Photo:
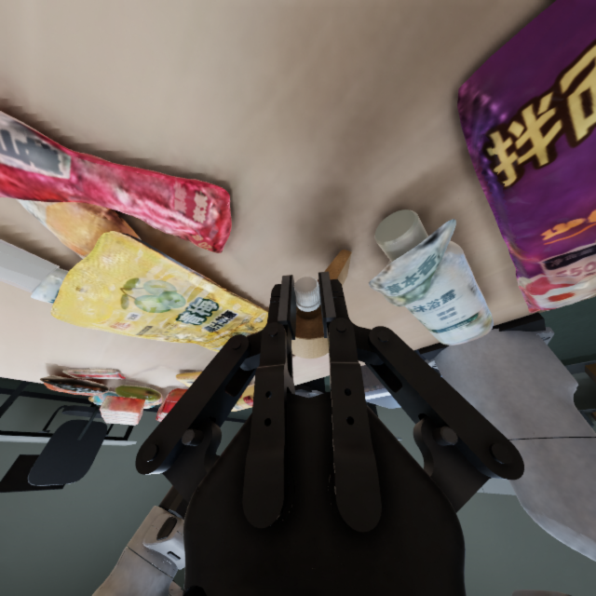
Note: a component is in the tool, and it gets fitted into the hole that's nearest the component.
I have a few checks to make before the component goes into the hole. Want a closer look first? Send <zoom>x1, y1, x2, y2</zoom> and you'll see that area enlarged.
<zoom>260, 270, 360, 370</zoom>
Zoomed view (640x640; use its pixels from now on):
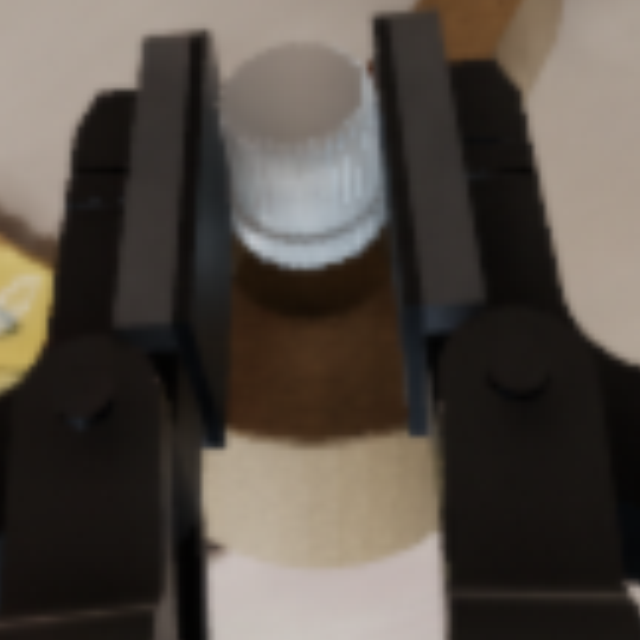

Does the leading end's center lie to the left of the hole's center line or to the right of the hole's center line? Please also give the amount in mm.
Right, 0.1 mm

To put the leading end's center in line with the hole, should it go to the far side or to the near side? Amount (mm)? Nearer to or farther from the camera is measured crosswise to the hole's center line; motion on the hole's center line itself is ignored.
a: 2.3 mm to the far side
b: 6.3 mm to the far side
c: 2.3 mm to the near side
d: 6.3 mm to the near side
b

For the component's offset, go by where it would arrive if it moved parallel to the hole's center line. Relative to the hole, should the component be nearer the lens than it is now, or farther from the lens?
Farther
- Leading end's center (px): x=310, y=205
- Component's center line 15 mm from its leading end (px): x=298, y=111
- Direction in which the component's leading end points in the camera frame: [0.12, 0.66, 0.74]
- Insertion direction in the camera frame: [0.06, 0.64, 0.77]
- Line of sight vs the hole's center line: 37°
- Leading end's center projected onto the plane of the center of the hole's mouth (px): x=313, y=285
